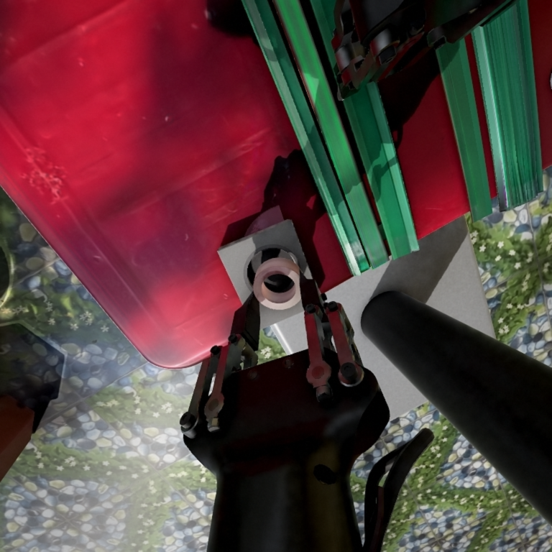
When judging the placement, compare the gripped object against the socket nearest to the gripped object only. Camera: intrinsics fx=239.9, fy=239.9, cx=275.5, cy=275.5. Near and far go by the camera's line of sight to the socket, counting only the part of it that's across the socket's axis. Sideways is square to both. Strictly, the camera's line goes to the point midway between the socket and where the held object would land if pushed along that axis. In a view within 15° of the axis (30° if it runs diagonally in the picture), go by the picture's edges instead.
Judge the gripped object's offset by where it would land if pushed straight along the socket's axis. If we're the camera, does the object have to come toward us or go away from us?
toward us
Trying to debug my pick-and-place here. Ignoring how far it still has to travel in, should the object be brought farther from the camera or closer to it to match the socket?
Closer
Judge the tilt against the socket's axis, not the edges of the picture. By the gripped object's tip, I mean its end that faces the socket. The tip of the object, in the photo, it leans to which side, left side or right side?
right
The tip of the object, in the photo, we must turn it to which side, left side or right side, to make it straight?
left
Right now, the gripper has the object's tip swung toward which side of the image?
Right
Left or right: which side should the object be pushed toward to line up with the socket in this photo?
left
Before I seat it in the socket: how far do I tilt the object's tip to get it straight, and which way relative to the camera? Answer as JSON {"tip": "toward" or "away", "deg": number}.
{"tip": "away", "deg": 9}
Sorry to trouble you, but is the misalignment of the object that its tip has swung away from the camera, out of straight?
No
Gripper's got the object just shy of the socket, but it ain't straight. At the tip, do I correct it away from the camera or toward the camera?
Away
